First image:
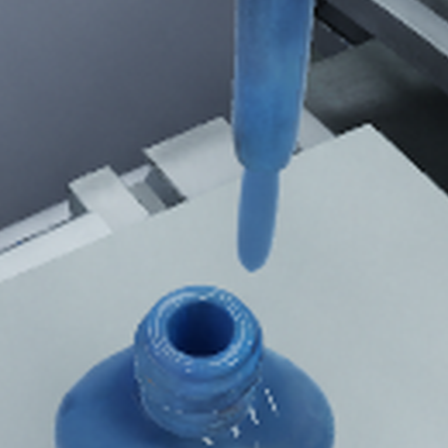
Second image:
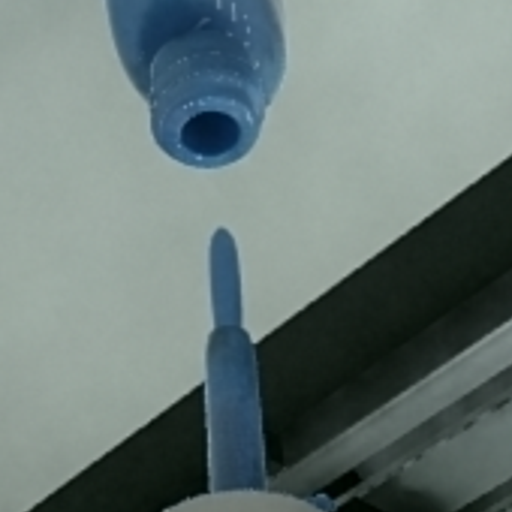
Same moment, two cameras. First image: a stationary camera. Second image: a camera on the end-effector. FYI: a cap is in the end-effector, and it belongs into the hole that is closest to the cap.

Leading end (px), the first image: (251, 265)
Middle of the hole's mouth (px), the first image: (200, 328)
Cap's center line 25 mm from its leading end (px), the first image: (273, 27)
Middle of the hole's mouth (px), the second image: (210, 134)
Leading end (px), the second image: (221, 231)
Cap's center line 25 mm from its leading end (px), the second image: (236, 446)
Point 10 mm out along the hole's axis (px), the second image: (218, 201)
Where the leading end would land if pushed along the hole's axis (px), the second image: (213, 162)
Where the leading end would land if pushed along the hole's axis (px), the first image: (244, 335)
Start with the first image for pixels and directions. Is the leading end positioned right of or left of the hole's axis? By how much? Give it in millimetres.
Right, 4 mm
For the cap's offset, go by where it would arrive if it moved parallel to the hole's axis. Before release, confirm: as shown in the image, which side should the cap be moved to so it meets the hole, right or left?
Left
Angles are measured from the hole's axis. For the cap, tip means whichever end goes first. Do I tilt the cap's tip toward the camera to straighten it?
Yes.
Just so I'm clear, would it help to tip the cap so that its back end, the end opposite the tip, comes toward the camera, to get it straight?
No
